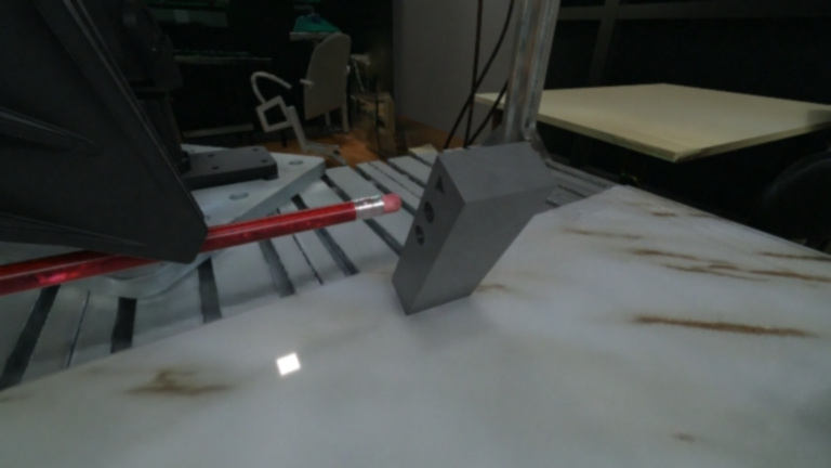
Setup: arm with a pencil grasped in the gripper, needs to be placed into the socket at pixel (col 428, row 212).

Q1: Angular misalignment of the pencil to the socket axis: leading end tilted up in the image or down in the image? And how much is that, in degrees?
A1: up, 1 degree

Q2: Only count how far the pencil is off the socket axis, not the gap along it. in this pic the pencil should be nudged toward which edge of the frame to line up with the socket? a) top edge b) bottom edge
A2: b

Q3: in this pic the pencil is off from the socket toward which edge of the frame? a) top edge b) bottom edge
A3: a

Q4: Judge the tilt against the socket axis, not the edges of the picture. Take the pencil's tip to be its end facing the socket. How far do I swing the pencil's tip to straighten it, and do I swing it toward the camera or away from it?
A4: 7°, toward the camera

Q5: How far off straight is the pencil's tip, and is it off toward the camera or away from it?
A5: 7°, away from the camera

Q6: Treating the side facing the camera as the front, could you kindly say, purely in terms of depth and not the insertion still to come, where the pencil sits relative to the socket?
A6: Behind it

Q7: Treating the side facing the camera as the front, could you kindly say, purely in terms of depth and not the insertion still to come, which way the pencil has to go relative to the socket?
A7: Toward the front

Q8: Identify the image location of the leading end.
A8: (397, 202)

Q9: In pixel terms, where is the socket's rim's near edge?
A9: (433, 211)

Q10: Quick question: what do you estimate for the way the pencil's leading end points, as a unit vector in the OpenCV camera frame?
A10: [0.84, -0.21, 0.50]

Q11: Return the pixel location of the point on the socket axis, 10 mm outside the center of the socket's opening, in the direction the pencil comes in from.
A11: (406, 217)

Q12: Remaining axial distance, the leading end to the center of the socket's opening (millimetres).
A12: 10.8 mm

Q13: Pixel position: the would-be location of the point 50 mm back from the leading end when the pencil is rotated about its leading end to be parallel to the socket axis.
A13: (263, 227)

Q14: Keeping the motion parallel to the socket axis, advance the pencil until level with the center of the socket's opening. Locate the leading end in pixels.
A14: (421, 197)

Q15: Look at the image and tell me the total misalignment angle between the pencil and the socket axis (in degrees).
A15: 7 degrees
